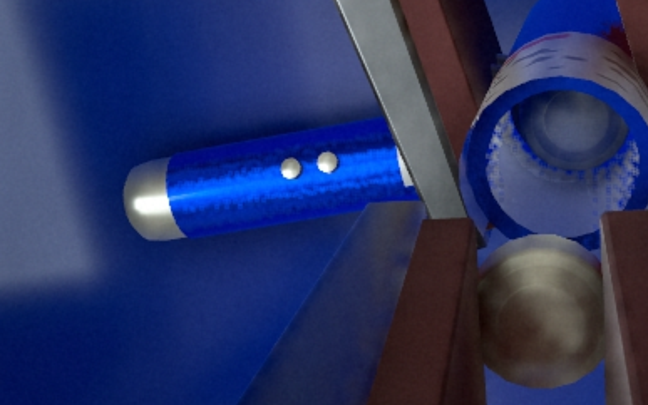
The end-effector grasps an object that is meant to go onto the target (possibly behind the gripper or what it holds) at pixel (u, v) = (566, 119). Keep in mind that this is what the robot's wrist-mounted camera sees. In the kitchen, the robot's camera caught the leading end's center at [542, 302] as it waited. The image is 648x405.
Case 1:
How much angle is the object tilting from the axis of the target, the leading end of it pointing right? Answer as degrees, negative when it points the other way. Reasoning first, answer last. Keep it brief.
Leading end at [542, 302]
10 mm back along its center line: [540, 371]
If it were straight, that would be at [527, 370]
The difference has a component of 13.2 px right
At about 18.81 px/mm, that's 13.2 / 18.81 = 0.7 mm
Its back end leans asin(0.7 / 10) = 4° that way, so its leading end points left
Final answer: -4
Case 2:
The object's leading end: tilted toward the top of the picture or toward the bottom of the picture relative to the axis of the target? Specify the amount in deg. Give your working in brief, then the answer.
Leading end at [542, 302]
10 mm back along its center line: [540, 371]
If it were straight, that would be at [527, 370]
The difference has a component of 1.1 px toward the bottom of the picture
At about 17.27 px/mm, that's 1.1 / 17.27 = 0.1 mm
Its back end leans asin(0.1 / 10) = 1° that way, so its leading end points toward the top of the picture
Final answer: 1 degree up
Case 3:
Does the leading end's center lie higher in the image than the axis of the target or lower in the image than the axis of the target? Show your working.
Leading end at [542, 302], target at [566, 119]
Gap along the axis ≈ 24.0 mm
Pushed straight on, it lands at [565, 193]
Its miss has a component of 73.2 px toward the bottom of the picture
Scale that way ≈ 12.25 px/mm
Offset = 73.2 / 12.25 = 6.0 mm
Final answer: Lower
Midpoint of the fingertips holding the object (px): [545, 390]
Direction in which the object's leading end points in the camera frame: [0.01, -0.31, 0.95]
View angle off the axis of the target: 13 degrees
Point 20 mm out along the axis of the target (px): [547, 189]
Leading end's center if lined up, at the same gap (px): [542, 208]
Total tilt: 4 degrees
